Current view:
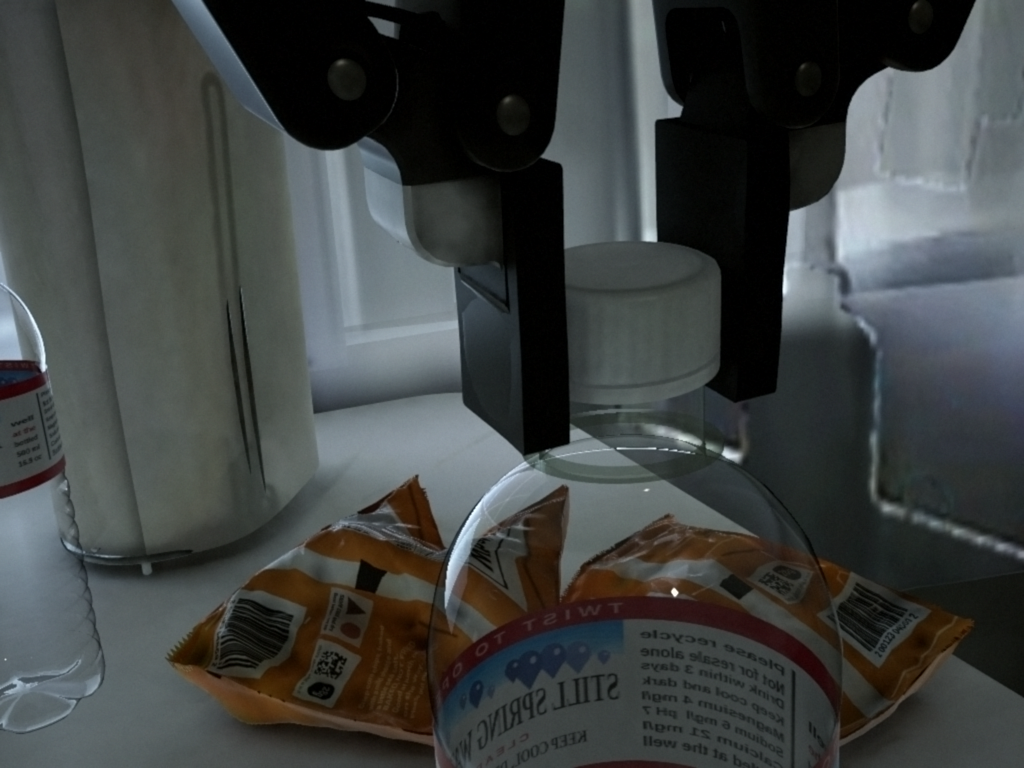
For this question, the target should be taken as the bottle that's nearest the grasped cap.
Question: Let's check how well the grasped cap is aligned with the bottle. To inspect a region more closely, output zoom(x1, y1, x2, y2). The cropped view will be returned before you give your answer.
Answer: zoom(480, 130, 830, 480)
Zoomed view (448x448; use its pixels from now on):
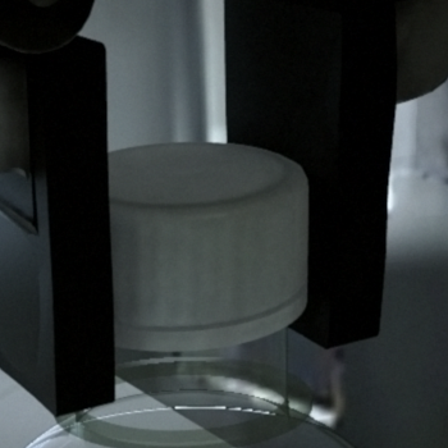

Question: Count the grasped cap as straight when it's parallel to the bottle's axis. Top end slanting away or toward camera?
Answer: toward

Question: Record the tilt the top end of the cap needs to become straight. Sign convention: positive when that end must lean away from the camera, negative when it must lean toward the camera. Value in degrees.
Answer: 7.3°

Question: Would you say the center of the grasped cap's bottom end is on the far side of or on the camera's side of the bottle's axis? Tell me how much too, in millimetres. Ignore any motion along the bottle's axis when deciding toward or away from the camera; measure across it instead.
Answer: 0.5 mm to the camera's side

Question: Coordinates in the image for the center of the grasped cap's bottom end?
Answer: x=178, y=299

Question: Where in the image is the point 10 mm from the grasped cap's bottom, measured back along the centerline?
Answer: x=177, y=214

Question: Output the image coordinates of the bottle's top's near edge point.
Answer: x=182, y=440

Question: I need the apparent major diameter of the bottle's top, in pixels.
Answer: 259

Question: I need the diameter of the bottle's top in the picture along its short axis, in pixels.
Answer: 86

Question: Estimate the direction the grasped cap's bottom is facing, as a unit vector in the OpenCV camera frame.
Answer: [0.05, 0.92, 0.40]

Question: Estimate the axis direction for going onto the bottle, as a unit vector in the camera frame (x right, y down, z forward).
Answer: [0.06, 0.96, 0.28]

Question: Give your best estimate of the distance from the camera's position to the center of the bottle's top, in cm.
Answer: 15.8 cm

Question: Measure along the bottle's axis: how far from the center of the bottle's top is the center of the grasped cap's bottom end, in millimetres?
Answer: 11.3 mm

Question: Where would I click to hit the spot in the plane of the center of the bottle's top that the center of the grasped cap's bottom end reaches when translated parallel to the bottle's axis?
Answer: x=182, y=394
